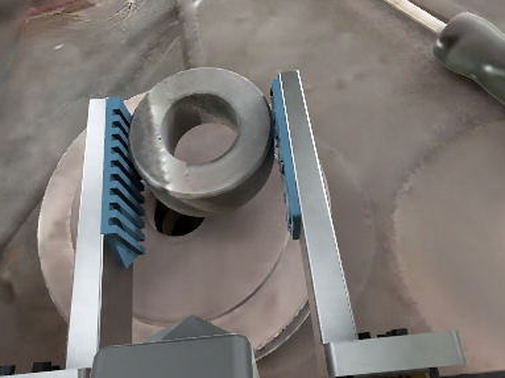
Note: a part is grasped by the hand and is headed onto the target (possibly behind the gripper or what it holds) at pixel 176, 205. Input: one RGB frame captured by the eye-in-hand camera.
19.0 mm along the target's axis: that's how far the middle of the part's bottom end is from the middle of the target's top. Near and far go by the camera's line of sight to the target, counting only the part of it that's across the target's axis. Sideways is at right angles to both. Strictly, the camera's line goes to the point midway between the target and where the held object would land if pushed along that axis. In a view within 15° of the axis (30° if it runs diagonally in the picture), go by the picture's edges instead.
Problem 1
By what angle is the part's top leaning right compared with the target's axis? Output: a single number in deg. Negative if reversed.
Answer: +1
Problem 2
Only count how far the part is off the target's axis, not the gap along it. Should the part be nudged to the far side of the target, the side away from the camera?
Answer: No
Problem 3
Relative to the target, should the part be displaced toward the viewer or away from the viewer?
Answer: Toward the viewer
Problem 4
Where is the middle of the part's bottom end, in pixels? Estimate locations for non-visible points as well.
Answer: [208, 154]
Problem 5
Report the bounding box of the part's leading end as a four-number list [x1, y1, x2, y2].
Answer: [144, 98, 274, 217]
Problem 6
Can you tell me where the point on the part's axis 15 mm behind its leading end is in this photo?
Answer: [200, 131]
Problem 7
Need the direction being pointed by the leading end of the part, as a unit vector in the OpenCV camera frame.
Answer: [0.11, 0.43, 0.90]
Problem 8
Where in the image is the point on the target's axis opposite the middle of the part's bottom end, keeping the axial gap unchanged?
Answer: [162, 186]
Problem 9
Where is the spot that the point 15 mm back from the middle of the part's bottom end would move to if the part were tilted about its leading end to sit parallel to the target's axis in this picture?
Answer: [199, 132]
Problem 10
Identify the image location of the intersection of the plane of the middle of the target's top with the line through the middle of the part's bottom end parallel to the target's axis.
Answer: [217, 176]
